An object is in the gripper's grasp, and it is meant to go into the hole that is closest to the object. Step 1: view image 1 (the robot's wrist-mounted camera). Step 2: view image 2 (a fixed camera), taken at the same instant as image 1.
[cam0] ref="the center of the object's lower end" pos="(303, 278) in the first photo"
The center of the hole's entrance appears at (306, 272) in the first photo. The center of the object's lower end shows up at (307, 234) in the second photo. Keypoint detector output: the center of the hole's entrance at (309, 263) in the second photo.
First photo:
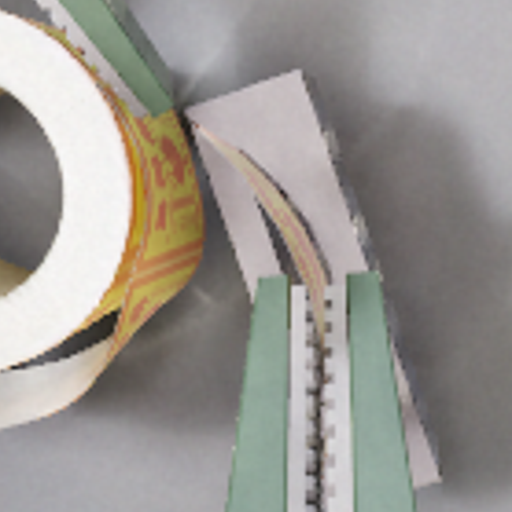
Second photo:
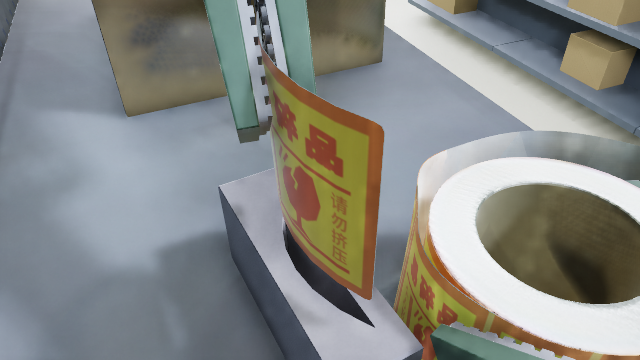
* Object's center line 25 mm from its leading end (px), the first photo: (294, 286)
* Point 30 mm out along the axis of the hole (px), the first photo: (291, 297)
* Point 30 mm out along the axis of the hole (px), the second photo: (305, 180)
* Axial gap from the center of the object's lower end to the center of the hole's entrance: 12 mm
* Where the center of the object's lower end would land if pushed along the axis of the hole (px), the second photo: (308, 264)
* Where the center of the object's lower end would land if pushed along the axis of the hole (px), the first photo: (309, 270)
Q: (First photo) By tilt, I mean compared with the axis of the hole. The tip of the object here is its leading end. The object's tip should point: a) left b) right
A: b
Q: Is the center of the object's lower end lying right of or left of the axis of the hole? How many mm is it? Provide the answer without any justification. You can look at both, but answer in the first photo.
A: 0 mm
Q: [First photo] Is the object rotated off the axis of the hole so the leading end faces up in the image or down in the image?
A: Down
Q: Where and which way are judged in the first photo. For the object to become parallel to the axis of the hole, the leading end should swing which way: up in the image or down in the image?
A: Up
